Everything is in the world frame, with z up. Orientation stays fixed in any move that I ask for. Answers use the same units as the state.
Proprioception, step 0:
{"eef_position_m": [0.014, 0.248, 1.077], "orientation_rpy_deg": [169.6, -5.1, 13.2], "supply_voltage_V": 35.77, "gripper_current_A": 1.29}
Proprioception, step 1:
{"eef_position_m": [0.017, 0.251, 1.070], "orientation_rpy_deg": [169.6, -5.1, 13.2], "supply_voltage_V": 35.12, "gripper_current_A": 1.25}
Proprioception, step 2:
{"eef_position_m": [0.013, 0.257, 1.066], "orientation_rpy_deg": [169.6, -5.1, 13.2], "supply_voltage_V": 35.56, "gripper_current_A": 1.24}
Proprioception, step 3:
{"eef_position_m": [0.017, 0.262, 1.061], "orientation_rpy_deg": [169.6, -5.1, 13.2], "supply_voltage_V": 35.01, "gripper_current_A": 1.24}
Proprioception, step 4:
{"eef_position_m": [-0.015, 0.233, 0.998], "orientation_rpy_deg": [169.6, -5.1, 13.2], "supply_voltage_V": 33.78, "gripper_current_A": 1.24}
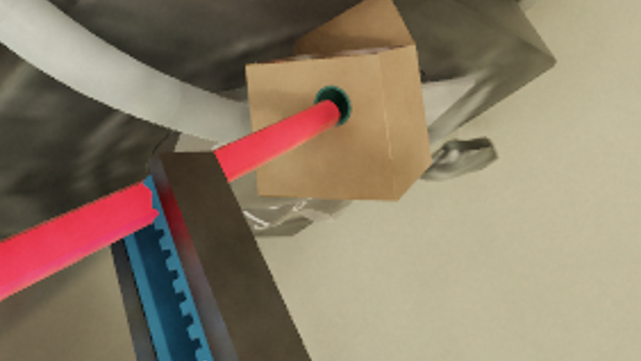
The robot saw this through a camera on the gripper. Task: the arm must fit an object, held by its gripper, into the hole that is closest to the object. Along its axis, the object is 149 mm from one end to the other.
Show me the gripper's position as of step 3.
[0.017, 0.262, 1.061]
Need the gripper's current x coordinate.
-0.015 m
